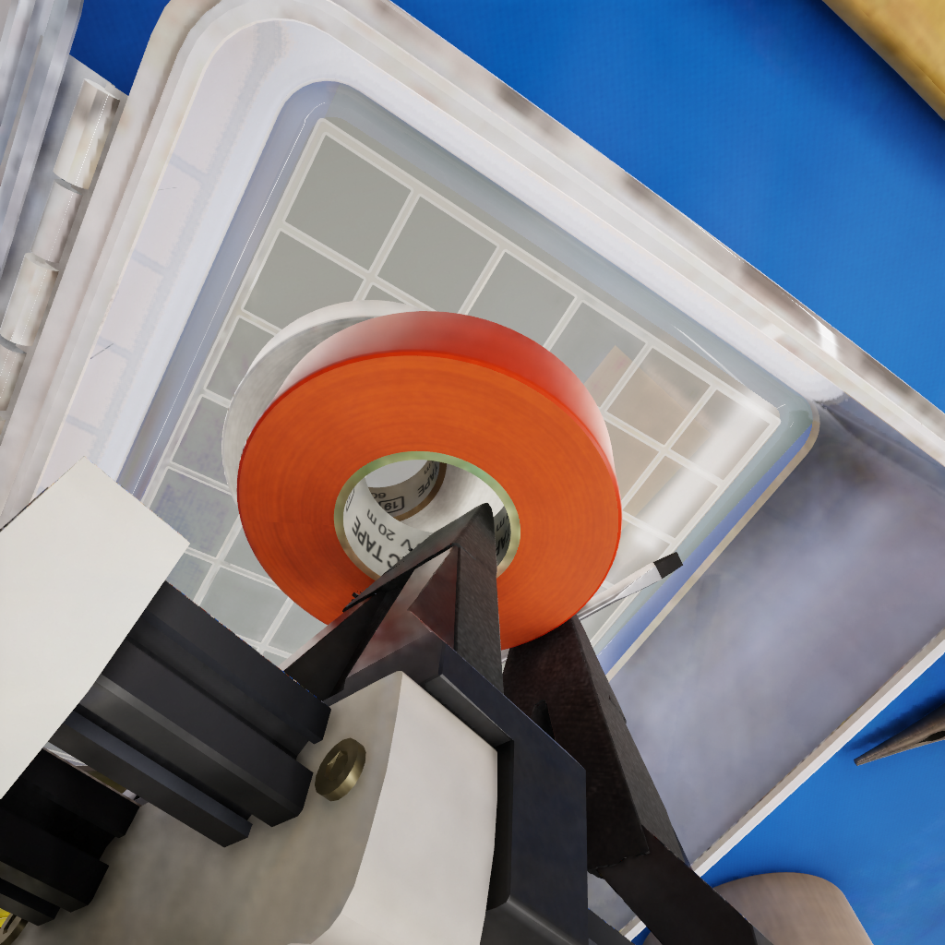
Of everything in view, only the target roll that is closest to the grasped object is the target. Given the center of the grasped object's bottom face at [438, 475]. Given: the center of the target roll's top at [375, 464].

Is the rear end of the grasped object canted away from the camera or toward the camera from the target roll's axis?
Away
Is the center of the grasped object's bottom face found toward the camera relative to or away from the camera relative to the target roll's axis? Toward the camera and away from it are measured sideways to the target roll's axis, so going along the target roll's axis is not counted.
Toward
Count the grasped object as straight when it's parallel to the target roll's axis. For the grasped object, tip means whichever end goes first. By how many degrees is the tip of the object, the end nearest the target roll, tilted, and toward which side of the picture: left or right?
11° to the right
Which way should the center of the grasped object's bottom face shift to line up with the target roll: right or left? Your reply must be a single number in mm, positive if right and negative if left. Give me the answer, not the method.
-14
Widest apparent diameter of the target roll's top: 301 px
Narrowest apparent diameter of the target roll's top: 267 px
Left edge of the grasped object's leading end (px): [270, 467]
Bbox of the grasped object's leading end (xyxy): [268, 310, 612, 597]
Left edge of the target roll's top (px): [222, 473]
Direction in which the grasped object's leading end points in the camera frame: [0.07, -0.56, 0.82]
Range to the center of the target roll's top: 16.4 cm
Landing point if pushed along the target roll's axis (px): [431, 435]
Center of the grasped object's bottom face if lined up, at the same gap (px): [374, 507]
